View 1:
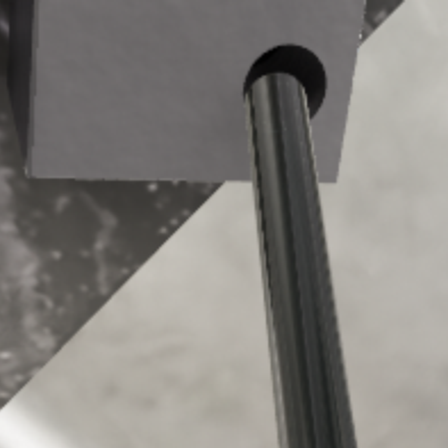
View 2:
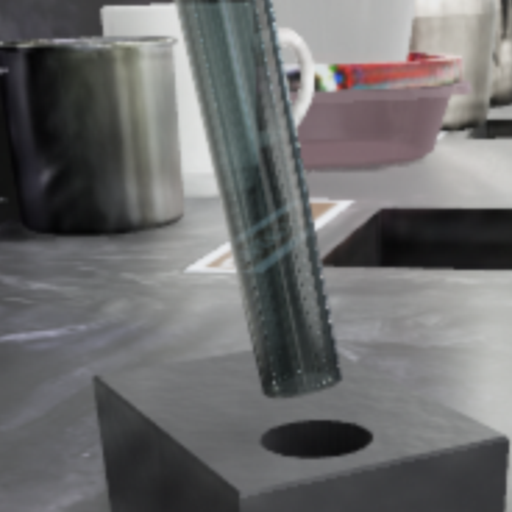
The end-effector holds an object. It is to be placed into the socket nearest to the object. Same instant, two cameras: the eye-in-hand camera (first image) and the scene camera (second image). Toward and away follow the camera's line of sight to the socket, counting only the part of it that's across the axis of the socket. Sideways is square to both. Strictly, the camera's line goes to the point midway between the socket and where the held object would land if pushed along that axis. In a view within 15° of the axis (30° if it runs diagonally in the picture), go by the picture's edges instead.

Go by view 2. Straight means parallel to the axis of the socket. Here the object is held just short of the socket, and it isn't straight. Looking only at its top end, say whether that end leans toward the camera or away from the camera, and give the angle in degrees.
Away from the camera, 2°
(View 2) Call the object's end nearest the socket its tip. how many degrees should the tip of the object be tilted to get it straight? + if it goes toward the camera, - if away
-2°
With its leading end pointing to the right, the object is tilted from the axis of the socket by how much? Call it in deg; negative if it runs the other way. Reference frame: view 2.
10
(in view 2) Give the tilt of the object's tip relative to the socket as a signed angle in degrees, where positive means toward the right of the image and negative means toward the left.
+10°
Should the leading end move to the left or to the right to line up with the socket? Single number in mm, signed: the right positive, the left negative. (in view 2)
1.4
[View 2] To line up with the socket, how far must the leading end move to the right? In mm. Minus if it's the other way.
1.4
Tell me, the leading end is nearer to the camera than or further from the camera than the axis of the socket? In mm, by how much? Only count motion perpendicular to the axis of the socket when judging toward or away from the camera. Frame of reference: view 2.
Further, 2.4 mm
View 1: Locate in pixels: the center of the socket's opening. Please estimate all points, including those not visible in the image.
[284, 89]
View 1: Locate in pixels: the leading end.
[275, 102]
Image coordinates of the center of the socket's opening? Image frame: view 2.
[316, 438]
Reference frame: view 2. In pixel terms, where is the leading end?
[303, 384]
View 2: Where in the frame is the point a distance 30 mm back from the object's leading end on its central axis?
[248, 119]
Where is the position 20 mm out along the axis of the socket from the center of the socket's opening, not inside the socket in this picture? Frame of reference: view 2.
[311, 272]
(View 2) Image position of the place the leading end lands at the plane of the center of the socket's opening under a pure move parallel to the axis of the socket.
[304, 432]
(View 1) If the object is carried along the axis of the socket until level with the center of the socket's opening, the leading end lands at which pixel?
[268, 90]
